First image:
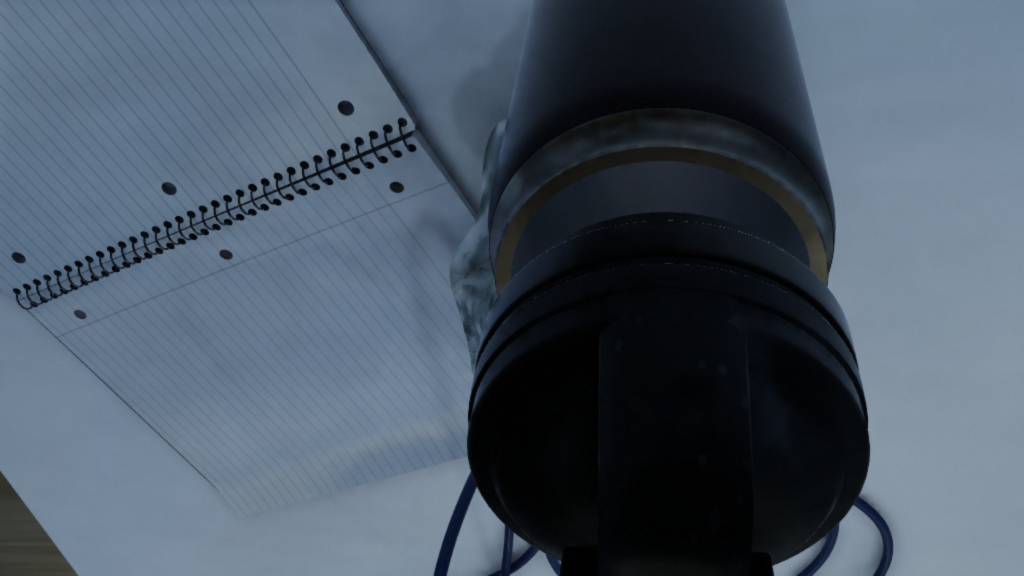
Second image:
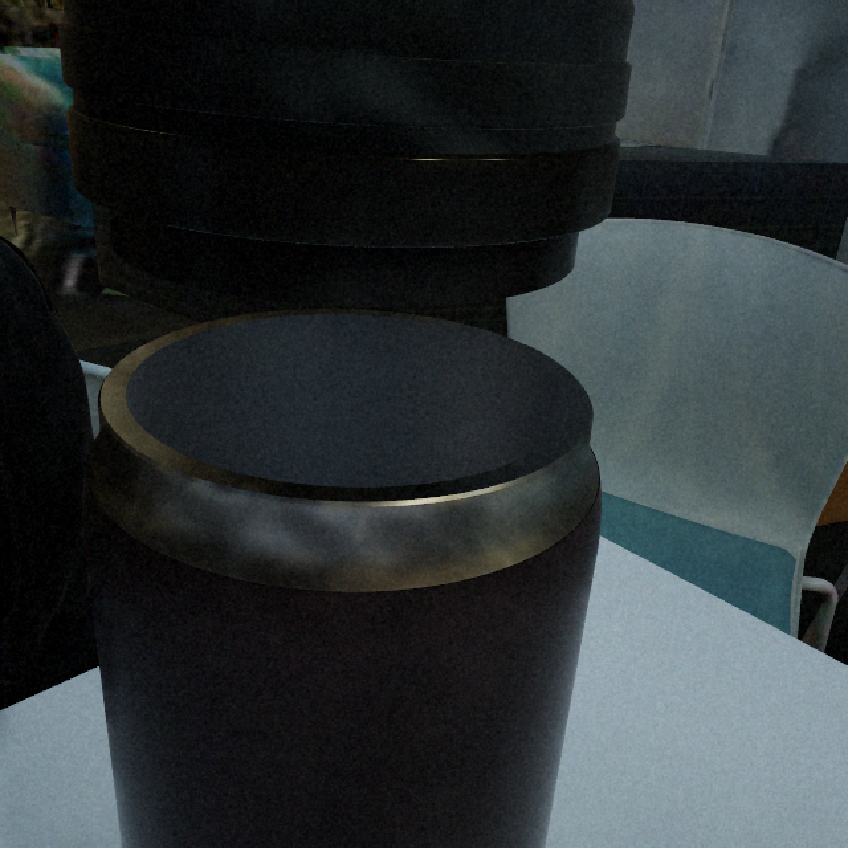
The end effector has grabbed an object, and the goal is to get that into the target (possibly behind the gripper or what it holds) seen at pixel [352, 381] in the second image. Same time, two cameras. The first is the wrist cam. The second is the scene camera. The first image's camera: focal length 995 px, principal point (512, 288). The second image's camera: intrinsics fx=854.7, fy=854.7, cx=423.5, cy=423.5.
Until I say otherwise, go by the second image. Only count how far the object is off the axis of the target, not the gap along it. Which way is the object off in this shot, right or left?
It's off to the left.

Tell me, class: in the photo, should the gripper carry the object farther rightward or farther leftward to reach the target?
It should carry it farther rightward.

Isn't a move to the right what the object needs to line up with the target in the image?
Yes

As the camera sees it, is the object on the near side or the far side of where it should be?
the far side

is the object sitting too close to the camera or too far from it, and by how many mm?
too far from the camera, 2.7 mm

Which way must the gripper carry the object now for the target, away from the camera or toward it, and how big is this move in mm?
Toward the camera, 2.7 mm.
